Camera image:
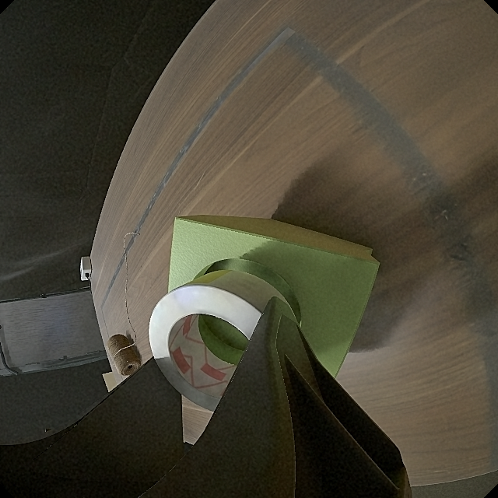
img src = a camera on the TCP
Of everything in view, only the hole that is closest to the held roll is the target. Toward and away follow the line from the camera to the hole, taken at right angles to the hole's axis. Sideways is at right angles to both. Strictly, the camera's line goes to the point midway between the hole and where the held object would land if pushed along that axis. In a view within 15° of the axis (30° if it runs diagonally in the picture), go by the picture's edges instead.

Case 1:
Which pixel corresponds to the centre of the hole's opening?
[239, 318]
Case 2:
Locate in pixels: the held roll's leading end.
[234, 332]
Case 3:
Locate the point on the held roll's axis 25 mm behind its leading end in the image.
[213, 356]
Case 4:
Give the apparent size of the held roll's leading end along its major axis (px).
126 px
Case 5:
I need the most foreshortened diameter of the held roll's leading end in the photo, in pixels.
104 px
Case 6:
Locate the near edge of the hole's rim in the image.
[270, 268]
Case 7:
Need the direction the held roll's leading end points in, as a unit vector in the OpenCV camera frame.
[0.31, -0.12, 0.94]
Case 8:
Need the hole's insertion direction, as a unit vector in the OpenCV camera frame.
[0.25, -0.17, 0.95]
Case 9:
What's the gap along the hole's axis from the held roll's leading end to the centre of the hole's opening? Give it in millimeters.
10 mm
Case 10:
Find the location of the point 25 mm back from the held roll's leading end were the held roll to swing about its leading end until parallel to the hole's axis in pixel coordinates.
[216, 359]
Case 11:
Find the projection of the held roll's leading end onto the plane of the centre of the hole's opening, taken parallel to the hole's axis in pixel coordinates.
[239, 323]
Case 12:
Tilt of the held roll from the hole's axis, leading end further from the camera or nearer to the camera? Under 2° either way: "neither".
neither
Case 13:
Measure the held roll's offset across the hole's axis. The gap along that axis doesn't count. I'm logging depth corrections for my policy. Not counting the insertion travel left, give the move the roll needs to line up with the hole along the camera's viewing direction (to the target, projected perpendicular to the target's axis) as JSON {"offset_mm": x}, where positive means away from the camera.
{"offset_mm": -3}
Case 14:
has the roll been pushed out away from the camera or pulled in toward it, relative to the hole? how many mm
pushed out away from the camera, 3 mm
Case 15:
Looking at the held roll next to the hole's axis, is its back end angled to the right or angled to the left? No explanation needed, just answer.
Left
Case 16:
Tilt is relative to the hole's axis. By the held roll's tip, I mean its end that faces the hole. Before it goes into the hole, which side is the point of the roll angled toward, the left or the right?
It's angled toward the right.
